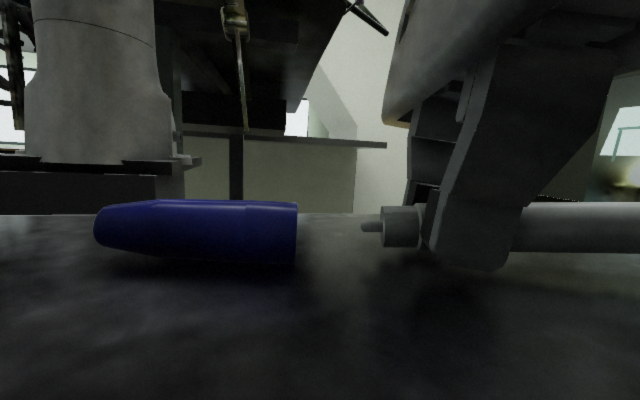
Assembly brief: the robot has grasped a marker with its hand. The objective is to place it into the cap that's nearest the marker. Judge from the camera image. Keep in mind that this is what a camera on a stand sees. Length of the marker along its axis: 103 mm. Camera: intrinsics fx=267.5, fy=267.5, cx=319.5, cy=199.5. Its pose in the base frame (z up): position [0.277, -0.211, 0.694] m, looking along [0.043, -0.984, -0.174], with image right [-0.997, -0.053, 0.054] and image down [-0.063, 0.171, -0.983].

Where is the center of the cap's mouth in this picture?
[296, 232]

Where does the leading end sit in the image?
[360, 226]

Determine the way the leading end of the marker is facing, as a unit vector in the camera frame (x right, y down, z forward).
[-0.99, 0.01, 0.10]

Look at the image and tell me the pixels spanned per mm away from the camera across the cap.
0.1

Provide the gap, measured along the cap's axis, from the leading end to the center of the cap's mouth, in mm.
22 mm

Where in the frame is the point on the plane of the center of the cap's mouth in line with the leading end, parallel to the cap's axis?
[296, 223]

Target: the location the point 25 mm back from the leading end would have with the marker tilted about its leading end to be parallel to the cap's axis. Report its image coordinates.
[430, 229]

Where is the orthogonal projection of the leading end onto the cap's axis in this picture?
[368, 235]

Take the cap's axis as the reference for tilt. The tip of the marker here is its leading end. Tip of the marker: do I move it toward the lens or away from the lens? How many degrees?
Toward the lens, 11°

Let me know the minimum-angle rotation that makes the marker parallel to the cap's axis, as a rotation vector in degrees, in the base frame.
[1, -5, 10]

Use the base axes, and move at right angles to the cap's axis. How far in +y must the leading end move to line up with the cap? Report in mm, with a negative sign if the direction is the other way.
+10

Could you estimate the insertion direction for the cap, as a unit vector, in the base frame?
[0.99, 0.13, 0.01]

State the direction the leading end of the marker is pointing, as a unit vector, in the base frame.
[1.00, -0.05, -0.08]
